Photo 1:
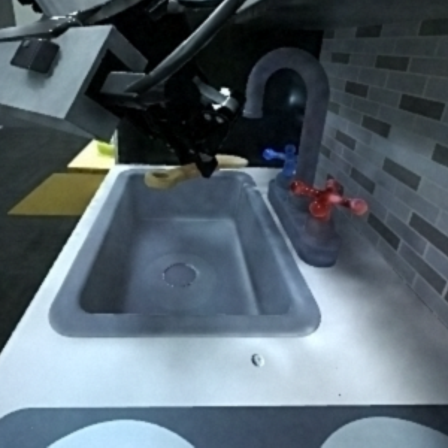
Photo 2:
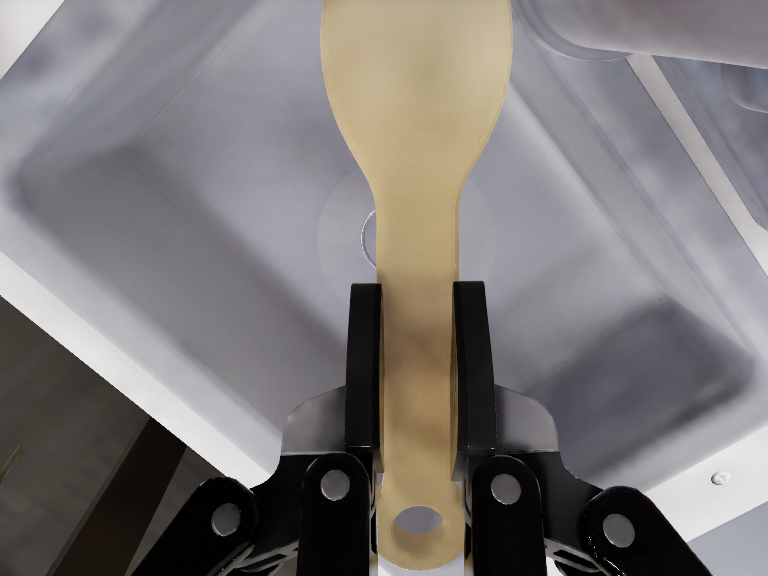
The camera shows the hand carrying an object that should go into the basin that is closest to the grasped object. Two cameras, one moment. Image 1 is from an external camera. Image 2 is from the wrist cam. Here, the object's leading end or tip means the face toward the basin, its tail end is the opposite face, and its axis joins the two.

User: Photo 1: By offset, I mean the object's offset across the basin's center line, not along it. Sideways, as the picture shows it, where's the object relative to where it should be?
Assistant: Too far right
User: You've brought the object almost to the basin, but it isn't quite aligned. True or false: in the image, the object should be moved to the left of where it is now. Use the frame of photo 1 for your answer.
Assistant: True
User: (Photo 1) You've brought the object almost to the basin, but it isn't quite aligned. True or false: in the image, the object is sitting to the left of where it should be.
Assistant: False
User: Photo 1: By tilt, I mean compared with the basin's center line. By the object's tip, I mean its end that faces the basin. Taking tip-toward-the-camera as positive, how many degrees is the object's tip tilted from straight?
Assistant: 6.8 degrees
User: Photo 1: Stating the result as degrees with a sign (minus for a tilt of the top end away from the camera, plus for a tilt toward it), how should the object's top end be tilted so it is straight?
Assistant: +6.8°
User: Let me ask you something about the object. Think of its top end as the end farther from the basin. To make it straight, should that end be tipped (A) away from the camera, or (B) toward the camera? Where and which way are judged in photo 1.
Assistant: B
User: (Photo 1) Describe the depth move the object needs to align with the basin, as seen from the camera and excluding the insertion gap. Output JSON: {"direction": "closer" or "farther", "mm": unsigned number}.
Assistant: {"direction": "closer", "mm": 20.3}
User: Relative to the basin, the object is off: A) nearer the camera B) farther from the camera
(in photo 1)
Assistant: B
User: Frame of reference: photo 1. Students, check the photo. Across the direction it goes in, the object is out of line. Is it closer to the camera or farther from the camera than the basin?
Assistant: Farther
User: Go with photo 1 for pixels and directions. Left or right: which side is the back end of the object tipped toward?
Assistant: Right
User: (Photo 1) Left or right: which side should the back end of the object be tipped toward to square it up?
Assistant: Left
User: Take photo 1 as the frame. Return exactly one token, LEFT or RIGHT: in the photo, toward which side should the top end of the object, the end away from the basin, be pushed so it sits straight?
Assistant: LEFT
